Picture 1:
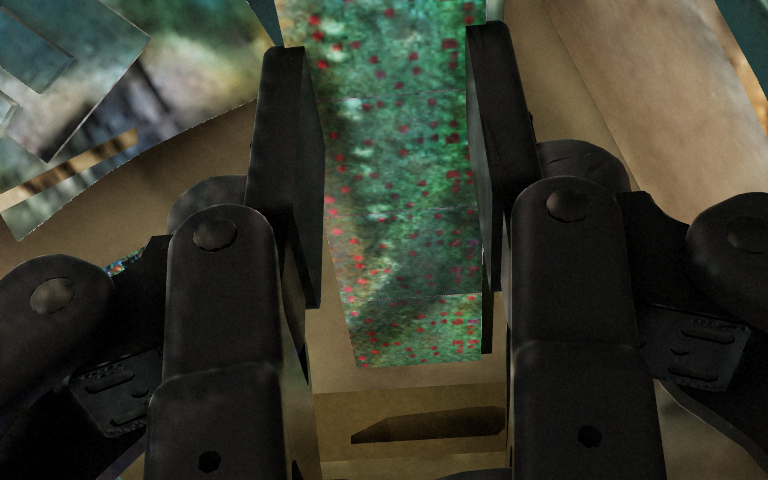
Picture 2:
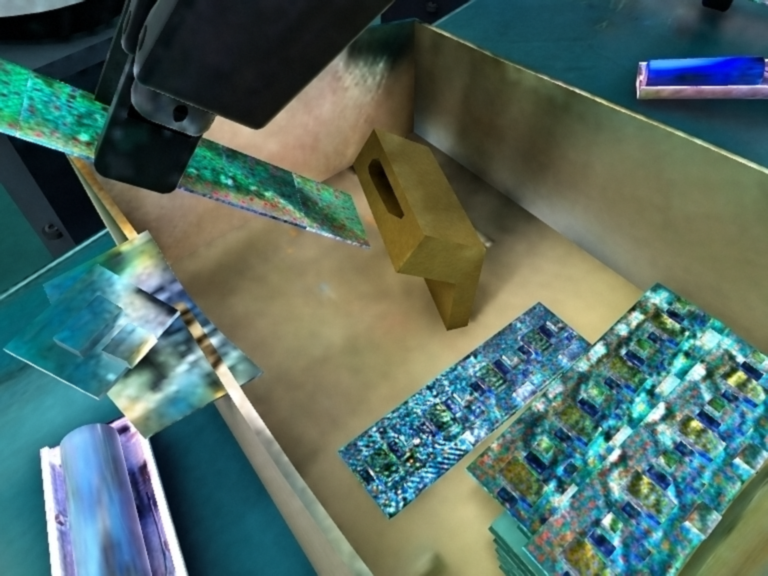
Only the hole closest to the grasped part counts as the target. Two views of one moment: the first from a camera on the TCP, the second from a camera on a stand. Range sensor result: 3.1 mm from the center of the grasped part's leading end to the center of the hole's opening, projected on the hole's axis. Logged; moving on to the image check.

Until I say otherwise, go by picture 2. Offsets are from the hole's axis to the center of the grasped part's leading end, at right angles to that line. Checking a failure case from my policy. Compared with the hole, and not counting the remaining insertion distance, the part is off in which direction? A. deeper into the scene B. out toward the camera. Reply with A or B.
A

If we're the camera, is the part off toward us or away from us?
away from us

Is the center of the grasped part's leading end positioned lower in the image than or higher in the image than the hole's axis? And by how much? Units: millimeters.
14.4 mm lower

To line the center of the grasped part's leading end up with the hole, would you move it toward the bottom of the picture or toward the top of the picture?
Up

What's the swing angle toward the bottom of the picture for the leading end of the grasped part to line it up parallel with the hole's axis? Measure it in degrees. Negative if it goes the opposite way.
-5

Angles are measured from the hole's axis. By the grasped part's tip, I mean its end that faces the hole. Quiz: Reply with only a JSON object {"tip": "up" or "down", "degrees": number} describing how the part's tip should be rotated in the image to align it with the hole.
{"tip": "up", "degrees": 5}

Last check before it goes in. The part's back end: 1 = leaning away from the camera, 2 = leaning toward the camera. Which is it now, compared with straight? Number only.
2

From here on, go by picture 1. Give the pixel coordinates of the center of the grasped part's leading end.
x=424, y=357

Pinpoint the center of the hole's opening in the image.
x=430, y=424

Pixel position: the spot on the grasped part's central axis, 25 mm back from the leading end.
x=418, y=299

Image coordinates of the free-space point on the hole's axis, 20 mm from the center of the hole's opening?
x=425, y=373

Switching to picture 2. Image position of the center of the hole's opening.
x=384, y=190

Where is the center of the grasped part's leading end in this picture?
x=356, y=220

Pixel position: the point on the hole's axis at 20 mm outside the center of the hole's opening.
x=339, y=177

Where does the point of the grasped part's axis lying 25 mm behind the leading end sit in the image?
x=303, y=202

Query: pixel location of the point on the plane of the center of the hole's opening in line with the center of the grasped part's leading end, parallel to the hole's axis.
x=363, y=222

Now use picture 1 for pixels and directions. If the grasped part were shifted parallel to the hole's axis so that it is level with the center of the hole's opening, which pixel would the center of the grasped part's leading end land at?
x=424, y=365
